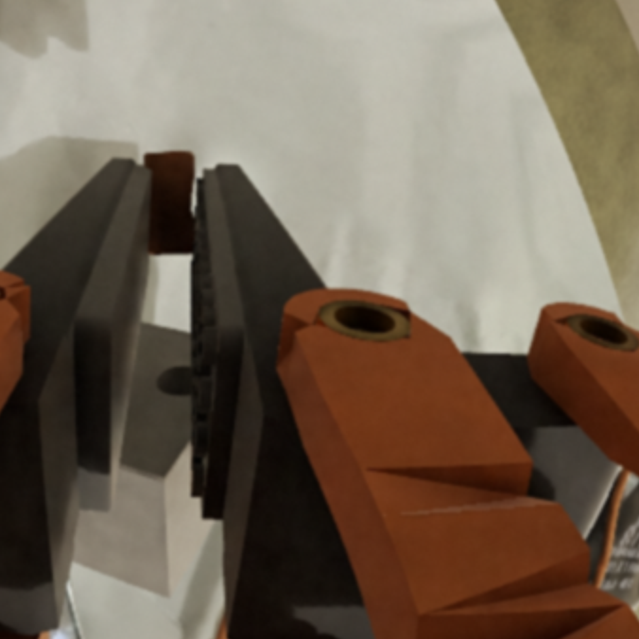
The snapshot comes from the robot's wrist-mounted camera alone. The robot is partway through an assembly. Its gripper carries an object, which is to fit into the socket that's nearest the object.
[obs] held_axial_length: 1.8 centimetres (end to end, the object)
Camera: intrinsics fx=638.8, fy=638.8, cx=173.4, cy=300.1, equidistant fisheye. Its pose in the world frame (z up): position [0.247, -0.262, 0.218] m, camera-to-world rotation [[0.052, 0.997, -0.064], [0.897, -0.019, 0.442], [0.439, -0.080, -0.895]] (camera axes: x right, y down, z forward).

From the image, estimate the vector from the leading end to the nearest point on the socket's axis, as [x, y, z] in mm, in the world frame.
[-4.7, 5.1, -6.2]
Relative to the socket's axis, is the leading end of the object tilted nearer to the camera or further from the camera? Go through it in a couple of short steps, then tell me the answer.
If it were straight, the object would be seen about 66° from end-on
It's seen about 82° from end-on
Its back end leans 82 - 66 = 16° further from the camera, so its leading end points nearer to the camera
So: Nearer
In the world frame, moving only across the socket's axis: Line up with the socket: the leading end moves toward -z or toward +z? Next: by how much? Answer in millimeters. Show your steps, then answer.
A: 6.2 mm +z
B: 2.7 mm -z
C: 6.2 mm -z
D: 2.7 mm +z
Move to the right ≈ 1.6 mm, along [0.03, 0.89, 0.45]
Move further from the camera ≈ 9.1 mm, along [-0.52, 0.40, -0.76]
z: 1.6 × 0.45 + 9.1 × -0.76 = -6.2 mm
So: C
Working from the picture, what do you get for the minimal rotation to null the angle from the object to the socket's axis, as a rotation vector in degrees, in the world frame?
[0, 14, 7]
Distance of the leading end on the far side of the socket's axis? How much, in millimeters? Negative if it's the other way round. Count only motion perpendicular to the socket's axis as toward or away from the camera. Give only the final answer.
-9.1
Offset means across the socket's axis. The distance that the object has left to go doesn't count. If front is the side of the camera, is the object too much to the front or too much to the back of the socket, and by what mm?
Too much to the front, 9.1 mm.
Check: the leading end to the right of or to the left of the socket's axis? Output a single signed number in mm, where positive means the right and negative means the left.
-1.6
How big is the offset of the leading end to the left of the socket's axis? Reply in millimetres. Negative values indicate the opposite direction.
1.6
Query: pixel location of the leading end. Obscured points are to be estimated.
(172, 255)
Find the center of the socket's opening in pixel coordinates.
(183, 380)
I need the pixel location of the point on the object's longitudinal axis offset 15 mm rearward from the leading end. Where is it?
(169, 167)
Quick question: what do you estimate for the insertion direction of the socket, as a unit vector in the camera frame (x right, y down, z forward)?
[0.02, 0.89, 0.46]
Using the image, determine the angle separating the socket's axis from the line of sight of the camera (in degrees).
55°
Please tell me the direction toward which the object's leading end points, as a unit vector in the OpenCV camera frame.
[0.03, 0.98, 0.21]
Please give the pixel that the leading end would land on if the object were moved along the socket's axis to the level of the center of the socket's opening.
(176, 407)
